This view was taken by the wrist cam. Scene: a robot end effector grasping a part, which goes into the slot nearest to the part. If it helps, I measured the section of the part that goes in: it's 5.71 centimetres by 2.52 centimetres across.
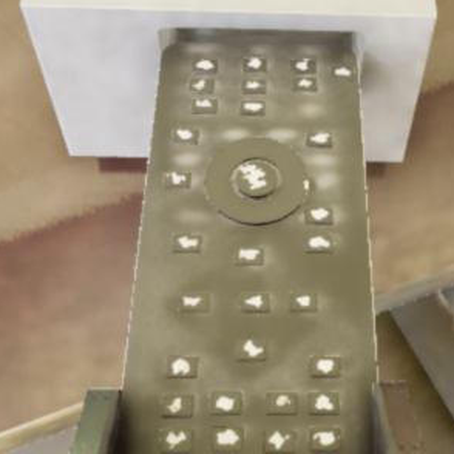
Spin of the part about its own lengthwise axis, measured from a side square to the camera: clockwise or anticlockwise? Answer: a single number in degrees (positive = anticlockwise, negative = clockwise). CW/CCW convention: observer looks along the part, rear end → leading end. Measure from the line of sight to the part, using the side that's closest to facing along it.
1
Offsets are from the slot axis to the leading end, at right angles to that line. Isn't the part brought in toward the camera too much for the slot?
No
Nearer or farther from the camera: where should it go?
nearer
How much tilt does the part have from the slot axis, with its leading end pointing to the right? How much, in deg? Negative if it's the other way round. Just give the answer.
0
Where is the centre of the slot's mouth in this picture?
(262, 61)
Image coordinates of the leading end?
(260, 68)
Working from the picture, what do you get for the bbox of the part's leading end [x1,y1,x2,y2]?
[168, 39, 350, 94]
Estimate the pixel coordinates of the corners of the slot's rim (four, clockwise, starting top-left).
(156, 26), (366, 31), (357, 93), (166, 89)
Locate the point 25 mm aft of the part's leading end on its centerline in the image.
(258, 134)
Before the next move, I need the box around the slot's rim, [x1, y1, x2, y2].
[156, 26, 366, 93]
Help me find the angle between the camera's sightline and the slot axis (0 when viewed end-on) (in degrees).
48
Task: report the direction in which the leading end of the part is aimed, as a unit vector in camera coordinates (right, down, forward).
[-0.02, -0.82, 0.57]
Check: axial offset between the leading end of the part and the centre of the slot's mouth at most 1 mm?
Yes
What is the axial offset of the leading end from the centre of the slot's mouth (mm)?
0.8
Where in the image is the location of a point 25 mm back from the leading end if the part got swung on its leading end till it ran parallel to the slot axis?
(257, 134)
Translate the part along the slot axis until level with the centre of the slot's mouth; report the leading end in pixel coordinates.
(260, 66)
